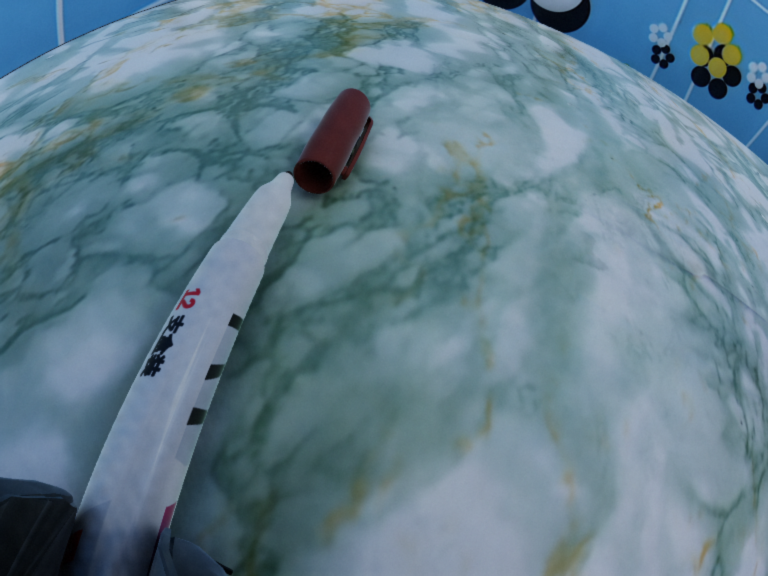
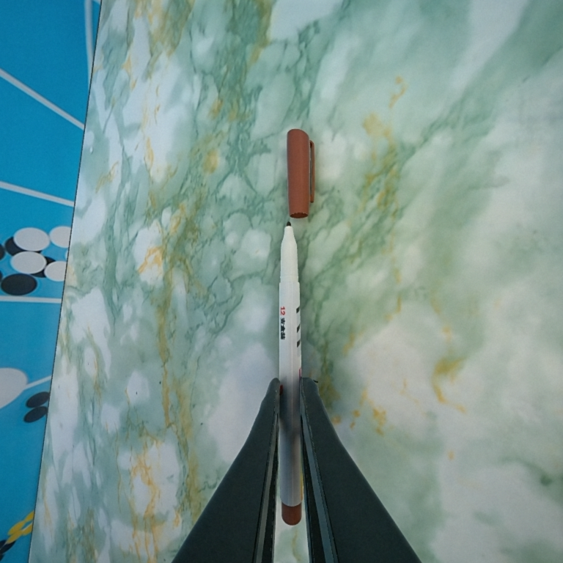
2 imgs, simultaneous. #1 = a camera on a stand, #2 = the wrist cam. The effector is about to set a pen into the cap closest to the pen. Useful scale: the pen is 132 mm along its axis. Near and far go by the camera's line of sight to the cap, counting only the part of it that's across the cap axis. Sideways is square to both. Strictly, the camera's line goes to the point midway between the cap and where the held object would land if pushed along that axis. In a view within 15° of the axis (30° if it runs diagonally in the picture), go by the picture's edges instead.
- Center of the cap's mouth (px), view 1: (313, 177)
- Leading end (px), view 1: (289, 173)
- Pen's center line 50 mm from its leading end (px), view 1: (196, 341)
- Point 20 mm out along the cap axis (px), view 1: (284, 234)
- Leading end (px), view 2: (288, 221)
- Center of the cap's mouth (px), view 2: (299, 215)
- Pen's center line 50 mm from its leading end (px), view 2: (289, 318)
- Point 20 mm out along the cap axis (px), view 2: (299, 253)
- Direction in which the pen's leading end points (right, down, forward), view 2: [0.00, -0.99, 0.16]
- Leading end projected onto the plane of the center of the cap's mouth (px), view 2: (288, 215)
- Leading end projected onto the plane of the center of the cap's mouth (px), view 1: (294, 165)

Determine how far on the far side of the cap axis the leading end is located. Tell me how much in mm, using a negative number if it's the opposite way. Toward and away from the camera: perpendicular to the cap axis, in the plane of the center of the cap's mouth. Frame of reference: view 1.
-0.3

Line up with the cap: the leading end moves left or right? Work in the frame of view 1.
Right

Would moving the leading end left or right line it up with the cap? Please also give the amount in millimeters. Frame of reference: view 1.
Right, 5.5 mm

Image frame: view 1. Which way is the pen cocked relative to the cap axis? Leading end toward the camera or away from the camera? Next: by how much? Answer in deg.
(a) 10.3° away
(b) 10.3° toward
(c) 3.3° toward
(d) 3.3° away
a

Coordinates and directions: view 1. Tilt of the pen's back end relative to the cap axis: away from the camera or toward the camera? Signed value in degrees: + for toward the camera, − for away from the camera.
+10.3

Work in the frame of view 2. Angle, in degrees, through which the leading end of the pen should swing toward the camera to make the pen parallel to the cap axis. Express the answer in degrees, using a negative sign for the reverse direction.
+10.3
